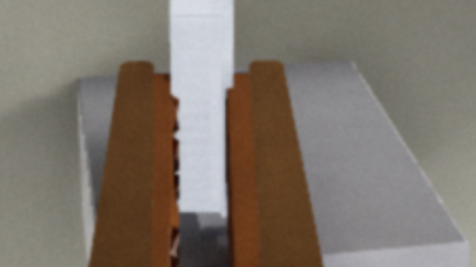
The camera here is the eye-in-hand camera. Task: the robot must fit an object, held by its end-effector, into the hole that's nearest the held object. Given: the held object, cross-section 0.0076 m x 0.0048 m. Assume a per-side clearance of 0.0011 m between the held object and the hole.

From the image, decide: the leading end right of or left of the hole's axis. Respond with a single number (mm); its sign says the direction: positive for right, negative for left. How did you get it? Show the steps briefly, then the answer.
Leading end at (202, 206), hole at (236, 220)
Gap along the axis ≈ 2.0 mm
Pushed straight in, it lands at (202, 220)
Its miss has a component of 33.7 px left
Scale that way ≈ 7.53 px/mm
Offset = 33.7 / 7.53 = 4.5 mm
=> -4.5
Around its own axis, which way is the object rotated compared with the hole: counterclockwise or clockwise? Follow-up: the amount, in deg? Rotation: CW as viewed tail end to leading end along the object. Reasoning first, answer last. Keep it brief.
Across its leading end, its midline runs from (173, 206) to (231, 206)
Matched to the hole, that would run from (173, 209) to (230, 203)
So it's rolled about 9° clockwise
=> clockwise, 9 degrees
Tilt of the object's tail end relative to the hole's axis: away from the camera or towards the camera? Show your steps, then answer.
If it were straight, the object would be seen about 60° from end-on
It's seen about 53° from end-on
Its tail end leans 60 - 53 = 7° towards the camera, so its leading end points away from the camera
=> towards
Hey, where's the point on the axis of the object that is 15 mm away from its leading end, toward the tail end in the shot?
(202, 111)
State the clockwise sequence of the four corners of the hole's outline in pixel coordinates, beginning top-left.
(196, 210), (267, 204), (277, 231), (203, 237)
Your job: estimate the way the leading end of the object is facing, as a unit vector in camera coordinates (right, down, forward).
[-0.02, 0.88, 0.47]
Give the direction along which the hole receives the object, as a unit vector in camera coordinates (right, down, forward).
[-0.01, 0.94, 0.35]
